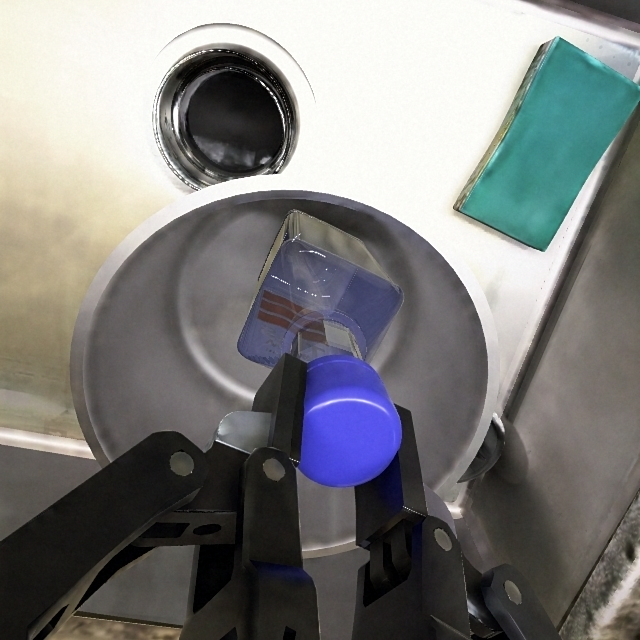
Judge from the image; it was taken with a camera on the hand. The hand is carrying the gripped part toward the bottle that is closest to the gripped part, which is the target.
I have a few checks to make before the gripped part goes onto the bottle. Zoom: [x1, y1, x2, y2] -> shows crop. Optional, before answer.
[260, 310, 420, 470]
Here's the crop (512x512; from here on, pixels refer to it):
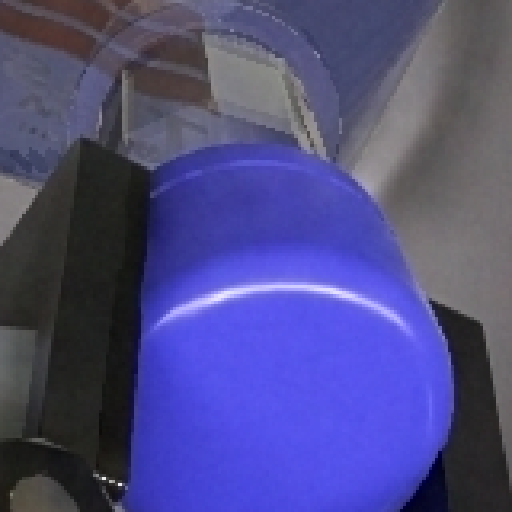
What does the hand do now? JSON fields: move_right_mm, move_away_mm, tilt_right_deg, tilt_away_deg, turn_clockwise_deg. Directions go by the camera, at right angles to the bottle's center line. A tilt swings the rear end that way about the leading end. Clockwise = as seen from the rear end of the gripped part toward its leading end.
{"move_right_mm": -1.0, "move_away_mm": -2.7, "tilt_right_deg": -4, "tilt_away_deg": 0, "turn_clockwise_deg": 0}
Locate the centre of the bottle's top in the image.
[217, 214]
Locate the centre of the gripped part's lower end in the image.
[239, 293]
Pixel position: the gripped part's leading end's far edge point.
[260, 430]
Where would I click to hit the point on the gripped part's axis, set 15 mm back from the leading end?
[264, 379]
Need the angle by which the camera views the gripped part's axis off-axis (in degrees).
31
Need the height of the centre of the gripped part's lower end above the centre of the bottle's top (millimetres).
12
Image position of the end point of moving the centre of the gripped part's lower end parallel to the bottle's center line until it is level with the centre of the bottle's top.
[230, 236]
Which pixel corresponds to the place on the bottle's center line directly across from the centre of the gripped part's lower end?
[225, 270]
